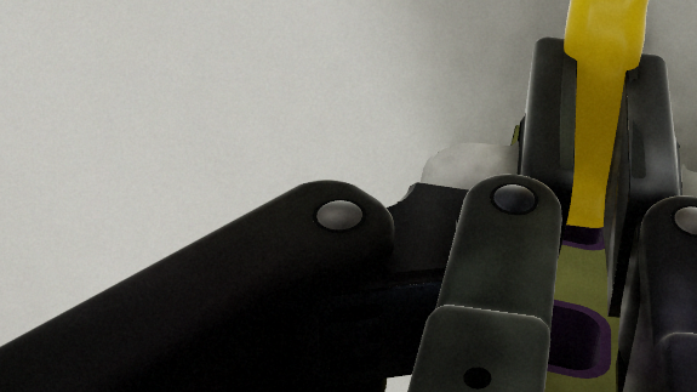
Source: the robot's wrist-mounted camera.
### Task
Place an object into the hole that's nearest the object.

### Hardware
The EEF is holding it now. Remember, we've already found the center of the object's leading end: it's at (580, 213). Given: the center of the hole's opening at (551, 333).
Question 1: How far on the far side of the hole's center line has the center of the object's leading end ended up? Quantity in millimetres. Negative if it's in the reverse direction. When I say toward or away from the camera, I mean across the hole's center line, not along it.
3.4
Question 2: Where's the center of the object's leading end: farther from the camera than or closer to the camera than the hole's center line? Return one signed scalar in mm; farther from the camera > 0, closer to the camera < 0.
3.4
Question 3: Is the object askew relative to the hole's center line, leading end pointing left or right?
Right
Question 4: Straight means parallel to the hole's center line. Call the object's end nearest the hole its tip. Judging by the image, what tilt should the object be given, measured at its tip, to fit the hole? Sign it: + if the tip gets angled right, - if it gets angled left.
-5°
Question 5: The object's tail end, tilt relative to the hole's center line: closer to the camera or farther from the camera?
Closer
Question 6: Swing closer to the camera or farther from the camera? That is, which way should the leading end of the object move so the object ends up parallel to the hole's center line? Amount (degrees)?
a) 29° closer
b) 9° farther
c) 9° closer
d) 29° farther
c
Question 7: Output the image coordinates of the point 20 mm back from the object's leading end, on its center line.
(593, 111)
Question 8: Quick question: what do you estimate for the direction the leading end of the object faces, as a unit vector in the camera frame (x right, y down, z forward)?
[-0.08, 0.86, 0.50]
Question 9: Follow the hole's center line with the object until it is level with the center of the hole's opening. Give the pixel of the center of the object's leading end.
(552, 322)
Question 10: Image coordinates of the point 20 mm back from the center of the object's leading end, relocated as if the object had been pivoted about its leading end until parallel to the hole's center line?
(607, 105)
